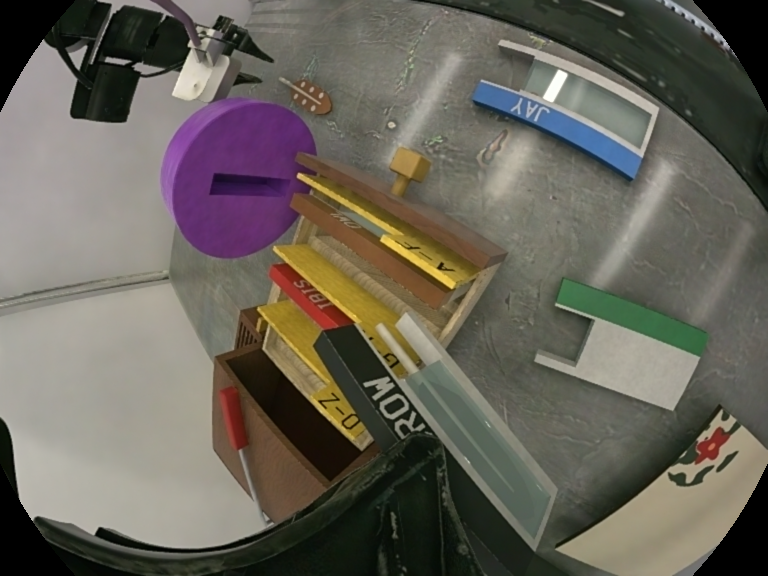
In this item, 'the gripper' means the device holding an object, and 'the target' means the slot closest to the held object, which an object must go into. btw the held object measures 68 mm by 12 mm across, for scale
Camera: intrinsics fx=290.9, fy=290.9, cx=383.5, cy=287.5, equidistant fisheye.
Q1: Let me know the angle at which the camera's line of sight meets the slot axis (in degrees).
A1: 35.5 degrees
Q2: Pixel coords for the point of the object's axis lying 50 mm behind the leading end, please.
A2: (428, 404)
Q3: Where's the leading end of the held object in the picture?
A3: (369, 326)
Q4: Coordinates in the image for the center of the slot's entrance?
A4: (252, 186)
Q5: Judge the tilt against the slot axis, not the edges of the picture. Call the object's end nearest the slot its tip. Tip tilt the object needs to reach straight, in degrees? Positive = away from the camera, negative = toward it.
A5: -3.0°
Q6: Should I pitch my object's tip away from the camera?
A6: No.
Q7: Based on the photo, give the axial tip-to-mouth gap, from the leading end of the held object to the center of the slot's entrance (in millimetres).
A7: 144.4 mm
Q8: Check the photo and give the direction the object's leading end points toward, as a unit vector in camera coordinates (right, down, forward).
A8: [-0.57, -0.70, 0.42]
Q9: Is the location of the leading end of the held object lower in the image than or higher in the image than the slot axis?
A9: Lower
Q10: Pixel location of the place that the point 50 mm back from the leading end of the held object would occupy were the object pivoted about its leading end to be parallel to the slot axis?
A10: (446, 387)
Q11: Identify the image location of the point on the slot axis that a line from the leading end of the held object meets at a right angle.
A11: (395, 288)
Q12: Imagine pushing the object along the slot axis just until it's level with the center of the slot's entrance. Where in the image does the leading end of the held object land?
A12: (236, 211)
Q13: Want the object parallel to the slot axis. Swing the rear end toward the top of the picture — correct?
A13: Yes
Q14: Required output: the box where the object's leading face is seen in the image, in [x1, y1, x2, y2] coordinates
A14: [311, 310, 412, 346]
